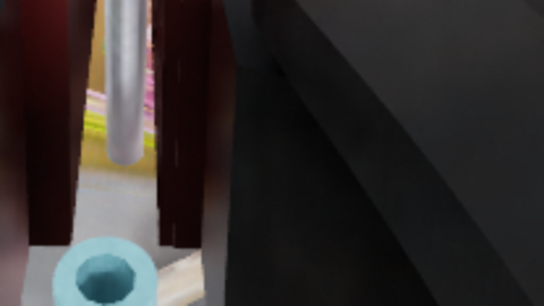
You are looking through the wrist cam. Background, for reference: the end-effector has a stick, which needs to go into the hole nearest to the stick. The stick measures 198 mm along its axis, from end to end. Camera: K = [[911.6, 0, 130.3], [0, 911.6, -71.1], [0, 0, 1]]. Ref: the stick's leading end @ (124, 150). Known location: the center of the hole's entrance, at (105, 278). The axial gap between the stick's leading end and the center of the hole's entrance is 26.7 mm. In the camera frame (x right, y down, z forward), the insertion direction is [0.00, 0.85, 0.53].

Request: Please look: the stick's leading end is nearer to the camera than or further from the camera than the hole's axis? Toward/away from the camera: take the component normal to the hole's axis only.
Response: further
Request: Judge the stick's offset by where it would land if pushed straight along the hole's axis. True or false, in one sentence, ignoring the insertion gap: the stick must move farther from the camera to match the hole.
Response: False, it must not move farther from the camera.
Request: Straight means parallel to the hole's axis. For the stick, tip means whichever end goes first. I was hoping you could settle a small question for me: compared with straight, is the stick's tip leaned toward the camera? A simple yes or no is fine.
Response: No
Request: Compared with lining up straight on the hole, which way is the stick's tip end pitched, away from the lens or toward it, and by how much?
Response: Away from the lens, 8°
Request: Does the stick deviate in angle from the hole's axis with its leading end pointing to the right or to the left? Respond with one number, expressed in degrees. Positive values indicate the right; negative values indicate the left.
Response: 0
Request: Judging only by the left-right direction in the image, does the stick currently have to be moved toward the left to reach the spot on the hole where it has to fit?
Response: Yes
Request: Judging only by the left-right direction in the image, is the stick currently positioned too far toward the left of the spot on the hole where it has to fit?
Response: No
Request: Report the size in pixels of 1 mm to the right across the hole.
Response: 5.2
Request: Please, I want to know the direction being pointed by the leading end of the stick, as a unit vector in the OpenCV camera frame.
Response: [-0.01, 0.76, 0.64]
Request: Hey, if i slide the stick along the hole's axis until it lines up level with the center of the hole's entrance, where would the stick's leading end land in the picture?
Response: (124, 246)
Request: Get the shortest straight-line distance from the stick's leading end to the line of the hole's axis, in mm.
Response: 8
